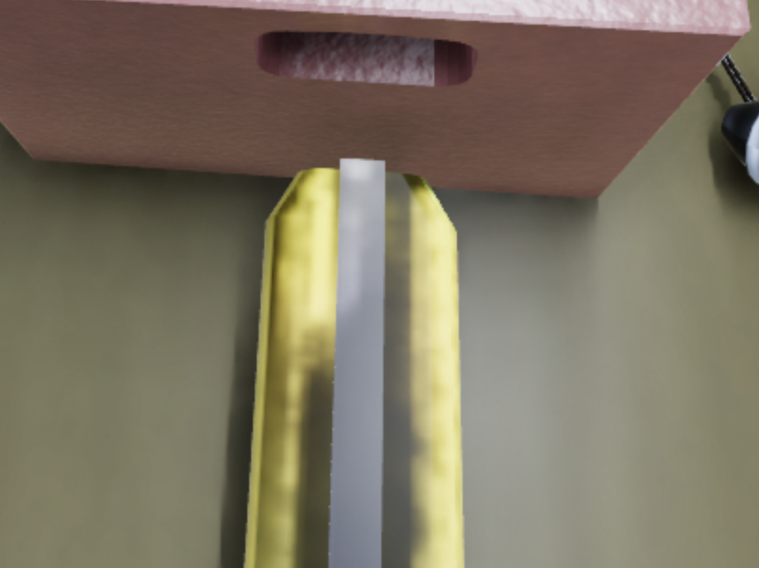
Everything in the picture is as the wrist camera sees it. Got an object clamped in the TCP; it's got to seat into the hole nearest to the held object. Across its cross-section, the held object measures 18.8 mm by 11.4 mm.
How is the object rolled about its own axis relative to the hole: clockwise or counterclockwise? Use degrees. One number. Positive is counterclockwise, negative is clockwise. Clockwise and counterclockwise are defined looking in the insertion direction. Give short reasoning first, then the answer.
Across its leading end, its midline runs from (294,171) to (428,179)
Matched to the hole, that would run from (294,171) to (428,179)
So it's rolled about 0°
=> 0
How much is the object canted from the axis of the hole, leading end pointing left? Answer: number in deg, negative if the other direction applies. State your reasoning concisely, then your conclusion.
Leading end at (361,175)
30 mm back along its center line: (354,510)
If it were straight, that would be at (349,510)
The difference has a component of 4.5 px right
At about 11.18 px/mm, that's 4.5 / 11.18 = 0.4 mm
Its back end leans asin(0.4 / 30) = 1° that way, so its leading end points left
=> 1
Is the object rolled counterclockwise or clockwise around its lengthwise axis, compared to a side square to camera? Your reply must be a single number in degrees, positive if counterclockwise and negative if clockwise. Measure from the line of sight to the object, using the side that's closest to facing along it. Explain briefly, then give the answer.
Across its leading end, its midline runs from (294,171) to (428,179)
Square to the camera, that would run from (294,171) to (428,178)
So it's rolled about 2° clockwise
=> -2
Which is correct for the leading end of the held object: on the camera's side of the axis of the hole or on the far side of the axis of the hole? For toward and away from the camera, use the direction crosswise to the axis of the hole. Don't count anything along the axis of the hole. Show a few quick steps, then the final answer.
Leading end at (361,175), hole at (364,59)
Gap along the axis ≈ 9.0 mm
Pushed straight in, it lands at (363,90)
Its miss has a component of 31.7 px away from the camera
Scale that way ≈ 3.11 px/mm
Offset = 31.7 / 3.11 = 10.2 mm
=> Far side
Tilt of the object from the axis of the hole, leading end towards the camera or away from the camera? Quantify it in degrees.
Away, 1 deg
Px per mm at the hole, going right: 10.1
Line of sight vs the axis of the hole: 71 deg
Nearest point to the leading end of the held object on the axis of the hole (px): (361,149)
